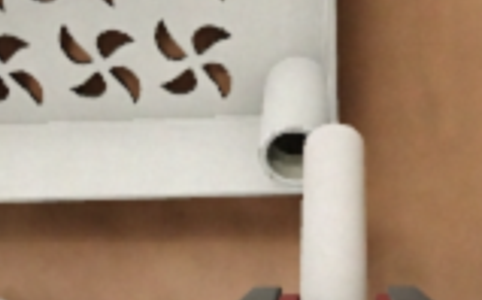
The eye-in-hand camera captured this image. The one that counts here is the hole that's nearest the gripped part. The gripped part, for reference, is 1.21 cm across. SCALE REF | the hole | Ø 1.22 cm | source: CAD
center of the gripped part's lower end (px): (334, 147)
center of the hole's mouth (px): (294, 158)
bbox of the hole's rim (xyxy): [267, 133, 322, 181]
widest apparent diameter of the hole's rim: 56 px
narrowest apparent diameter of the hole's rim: 48 px
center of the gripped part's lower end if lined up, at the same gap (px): (293, 184)
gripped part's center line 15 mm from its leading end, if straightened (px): (333, 199)
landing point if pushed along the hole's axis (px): (334, 120)
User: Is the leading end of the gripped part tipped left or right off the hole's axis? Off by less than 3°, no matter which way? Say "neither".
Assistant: neither
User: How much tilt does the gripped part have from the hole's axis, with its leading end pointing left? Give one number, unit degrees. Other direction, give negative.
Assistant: 1
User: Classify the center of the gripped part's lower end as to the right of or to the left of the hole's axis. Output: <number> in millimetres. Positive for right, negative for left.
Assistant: 8.3
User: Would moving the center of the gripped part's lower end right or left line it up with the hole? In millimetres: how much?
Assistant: 8.3 mm left
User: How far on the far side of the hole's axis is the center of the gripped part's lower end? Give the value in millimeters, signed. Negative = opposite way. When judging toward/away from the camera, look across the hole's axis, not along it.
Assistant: -9.5
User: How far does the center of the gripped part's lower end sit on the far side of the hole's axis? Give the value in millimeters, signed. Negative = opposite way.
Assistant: -9.5
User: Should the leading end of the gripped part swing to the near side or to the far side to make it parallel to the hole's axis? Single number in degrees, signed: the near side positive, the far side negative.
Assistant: -6
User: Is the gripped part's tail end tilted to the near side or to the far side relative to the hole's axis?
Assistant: far side
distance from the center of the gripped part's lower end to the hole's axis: 12.6 mm
